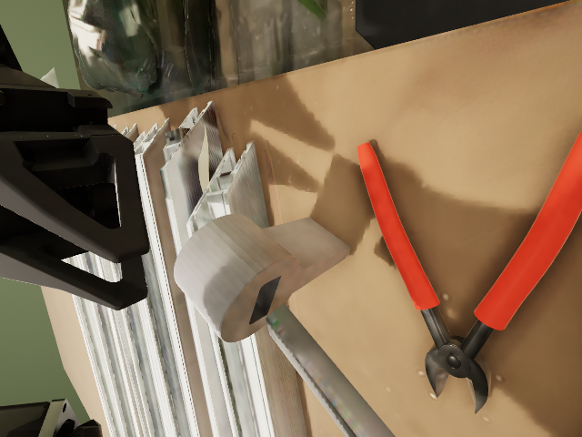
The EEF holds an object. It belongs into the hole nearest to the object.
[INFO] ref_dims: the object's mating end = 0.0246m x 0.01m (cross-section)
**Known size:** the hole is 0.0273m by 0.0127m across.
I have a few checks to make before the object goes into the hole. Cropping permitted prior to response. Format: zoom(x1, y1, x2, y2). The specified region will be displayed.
zoom(190, 197, 430, 437)
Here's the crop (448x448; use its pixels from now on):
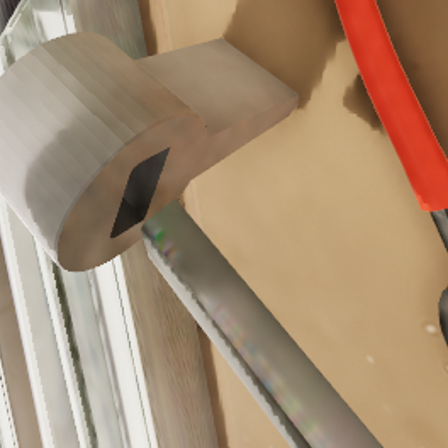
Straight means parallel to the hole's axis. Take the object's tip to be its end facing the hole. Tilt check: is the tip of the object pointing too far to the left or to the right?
right
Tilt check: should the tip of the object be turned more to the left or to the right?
left
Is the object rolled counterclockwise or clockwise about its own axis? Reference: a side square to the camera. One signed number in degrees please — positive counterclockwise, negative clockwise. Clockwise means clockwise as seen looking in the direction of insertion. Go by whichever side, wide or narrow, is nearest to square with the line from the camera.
-9
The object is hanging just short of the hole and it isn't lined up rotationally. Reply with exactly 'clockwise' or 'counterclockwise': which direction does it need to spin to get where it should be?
clockwise
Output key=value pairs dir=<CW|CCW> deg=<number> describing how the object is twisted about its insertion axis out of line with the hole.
dir=CCW deg=27
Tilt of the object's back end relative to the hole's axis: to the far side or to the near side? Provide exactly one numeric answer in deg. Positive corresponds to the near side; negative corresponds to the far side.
0
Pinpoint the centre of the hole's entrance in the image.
[139, 194]
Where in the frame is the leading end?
[161, 229]
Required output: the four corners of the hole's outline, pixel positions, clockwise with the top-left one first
[132, 165], [170, 146], [144, 219], [108, 241]
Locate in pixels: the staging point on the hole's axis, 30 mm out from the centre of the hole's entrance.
[226, 284]
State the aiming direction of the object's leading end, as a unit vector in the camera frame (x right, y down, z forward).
[-0.63, -0.59, 0.50]
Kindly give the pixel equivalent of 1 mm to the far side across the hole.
1.6
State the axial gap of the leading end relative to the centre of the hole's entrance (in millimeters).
10.0 mm
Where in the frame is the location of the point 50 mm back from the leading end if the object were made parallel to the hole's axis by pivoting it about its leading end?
[330, 405]
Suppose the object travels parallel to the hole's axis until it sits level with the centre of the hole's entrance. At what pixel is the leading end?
[134, 202]
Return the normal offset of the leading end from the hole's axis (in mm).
2.2 mm
